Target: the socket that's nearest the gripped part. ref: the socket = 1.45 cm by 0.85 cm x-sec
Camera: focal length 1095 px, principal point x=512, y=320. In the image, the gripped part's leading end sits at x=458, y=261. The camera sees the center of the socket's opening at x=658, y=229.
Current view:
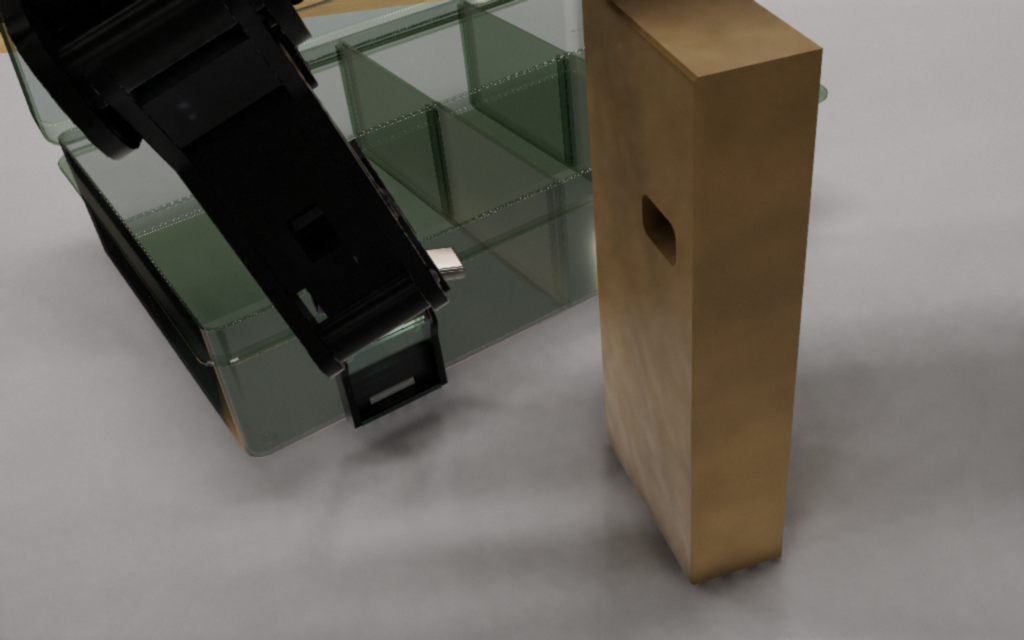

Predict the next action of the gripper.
Swing the gripped part's tail end 6.8° down in the image and 8.9° farther from the camera, pivoting on its leading end. Move the gripped part 3.2 mm down in the image and 4.2 mm closer to the camera. Then push it straight in.
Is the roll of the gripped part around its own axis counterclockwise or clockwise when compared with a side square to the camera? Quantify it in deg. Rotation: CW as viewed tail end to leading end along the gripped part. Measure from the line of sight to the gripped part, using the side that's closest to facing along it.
clockwise, 34.0°
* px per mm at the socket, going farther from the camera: 1.9
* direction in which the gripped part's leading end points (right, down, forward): [0.93, -0.13, 0.34]
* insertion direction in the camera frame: [0.95, -0.25, 0.19]
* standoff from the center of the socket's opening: 35.1 mm
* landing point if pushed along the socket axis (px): x=646, y=214
